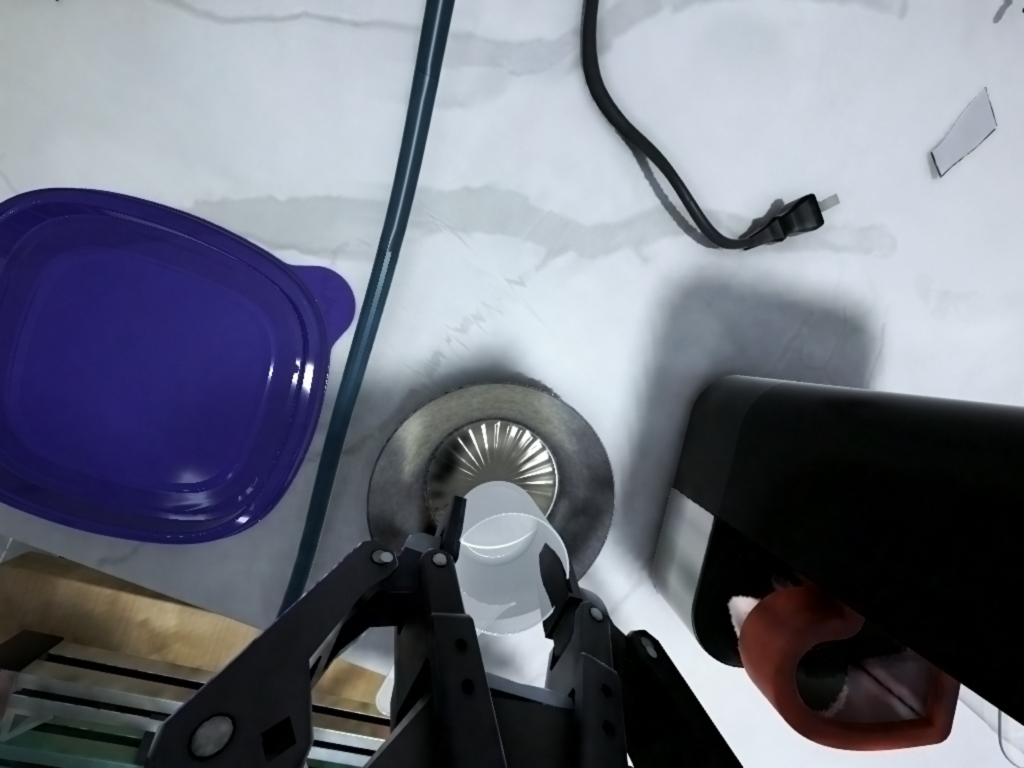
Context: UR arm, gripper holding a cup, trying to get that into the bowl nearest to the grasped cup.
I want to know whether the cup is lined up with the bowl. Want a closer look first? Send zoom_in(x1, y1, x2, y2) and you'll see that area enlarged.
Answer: zoom_in(270, 258, 780, 768)
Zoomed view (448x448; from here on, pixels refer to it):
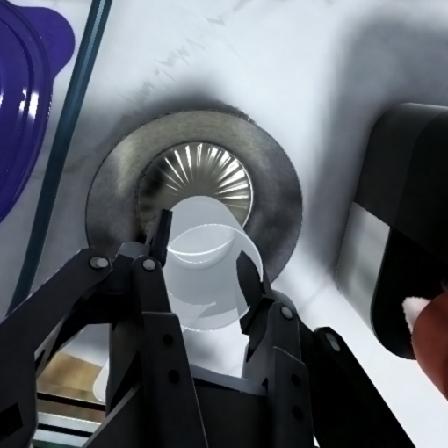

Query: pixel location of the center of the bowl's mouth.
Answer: [198, 217]

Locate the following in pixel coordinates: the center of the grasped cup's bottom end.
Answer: [198, 231]

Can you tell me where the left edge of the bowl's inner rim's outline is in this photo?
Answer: [88, 239]

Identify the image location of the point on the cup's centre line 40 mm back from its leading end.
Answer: [207, 267]

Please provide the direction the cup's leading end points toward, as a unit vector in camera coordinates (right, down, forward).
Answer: [-0.15, -0.03, 0.99]

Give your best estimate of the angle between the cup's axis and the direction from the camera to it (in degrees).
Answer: 24 deg

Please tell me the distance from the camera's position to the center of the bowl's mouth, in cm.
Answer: 19.3 cm

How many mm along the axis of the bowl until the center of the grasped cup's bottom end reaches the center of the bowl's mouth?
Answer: 4.5 mm

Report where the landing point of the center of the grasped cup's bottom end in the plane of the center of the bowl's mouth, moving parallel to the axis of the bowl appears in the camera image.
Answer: [197, 227]

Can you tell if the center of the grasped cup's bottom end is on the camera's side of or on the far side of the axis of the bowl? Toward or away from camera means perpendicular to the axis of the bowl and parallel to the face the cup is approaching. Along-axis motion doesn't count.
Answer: far side

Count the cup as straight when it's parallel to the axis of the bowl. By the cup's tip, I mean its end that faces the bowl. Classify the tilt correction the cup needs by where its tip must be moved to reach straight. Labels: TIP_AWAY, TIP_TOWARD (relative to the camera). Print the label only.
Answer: TIP_TOWARD

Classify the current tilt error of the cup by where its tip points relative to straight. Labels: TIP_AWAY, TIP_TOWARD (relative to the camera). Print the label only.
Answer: TIP_AWAY

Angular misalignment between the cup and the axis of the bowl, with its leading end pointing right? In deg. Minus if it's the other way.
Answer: -2
